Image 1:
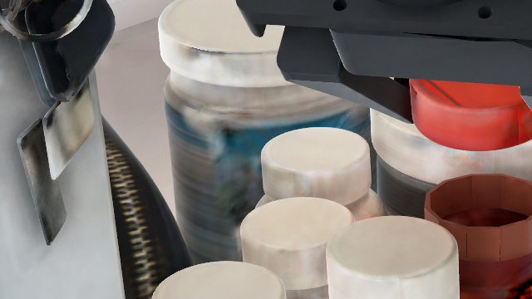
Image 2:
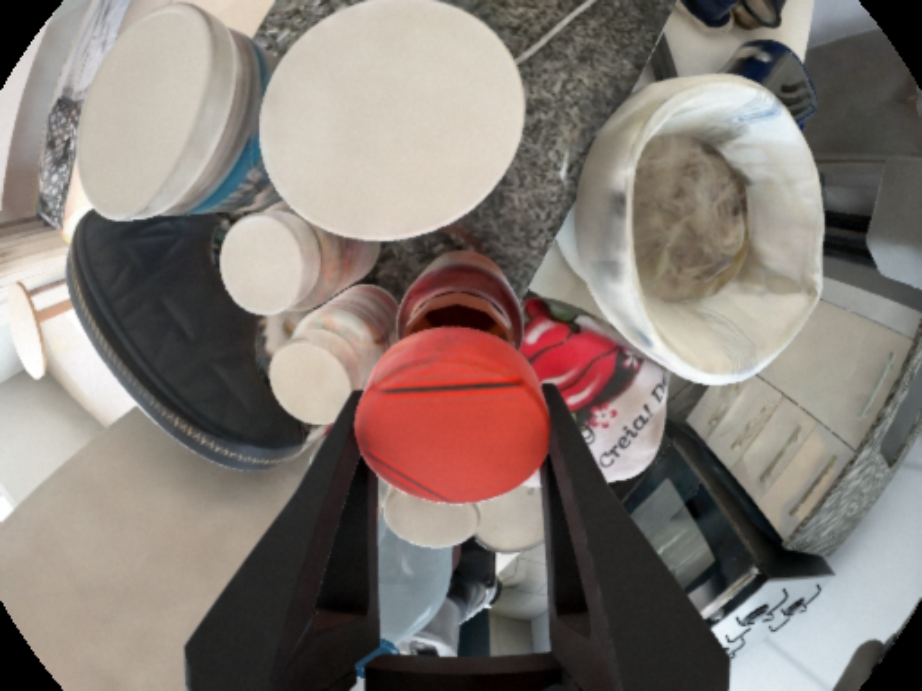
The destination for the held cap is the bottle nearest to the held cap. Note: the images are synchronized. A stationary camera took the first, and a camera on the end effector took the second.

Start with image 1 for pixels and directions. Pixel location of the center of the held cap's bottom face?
[483, 113]

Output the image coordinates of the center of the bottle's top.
[484, 200]

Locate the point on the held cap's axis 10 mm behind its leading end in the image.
[482, 87]

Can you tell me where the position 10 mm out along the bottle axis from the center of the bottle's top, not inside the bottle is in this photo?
[484, 173]

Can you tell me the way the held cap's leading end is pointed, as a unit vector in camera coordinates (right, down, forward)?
[0.12, 0.84, 0.54]

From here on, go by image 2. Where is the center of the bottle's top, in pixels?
[456, 357]

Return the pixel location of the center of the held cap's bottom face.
[454, 404]

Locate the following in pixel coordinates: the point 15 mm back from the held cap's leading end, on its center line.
[452, 443]

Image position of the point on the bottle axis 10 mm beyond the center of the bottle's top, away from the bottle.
[455, 369]

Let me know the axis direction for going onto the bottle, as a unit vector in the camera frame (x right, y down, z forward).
[0.02, -0.35, 0.94]

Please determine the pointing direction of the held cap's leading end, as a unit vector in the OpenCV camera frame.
[0.02, -0.47, 0.88]

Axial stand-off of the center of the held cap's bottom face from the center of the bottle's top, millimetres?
32.2 mm

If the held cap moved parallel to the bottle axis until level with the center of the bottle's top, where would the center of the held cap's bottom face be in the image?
[457, 359]

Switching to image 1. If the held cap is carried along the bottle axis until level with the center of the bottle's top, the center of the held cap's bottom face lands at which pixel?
[485, 200]

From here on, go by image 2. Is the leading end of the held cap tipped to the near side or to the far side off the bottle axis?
Near side

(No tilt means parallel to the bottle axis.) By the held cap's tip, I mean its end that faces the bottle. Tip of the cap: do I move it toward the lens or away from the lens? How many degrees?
Away from the lens, 8°

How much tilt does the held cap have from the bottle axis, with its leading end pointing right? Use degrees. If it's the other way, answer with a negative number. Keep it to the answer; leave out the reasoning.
-1

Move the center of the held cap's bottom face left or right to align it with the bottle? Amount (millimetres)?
Left, 0.4 mm
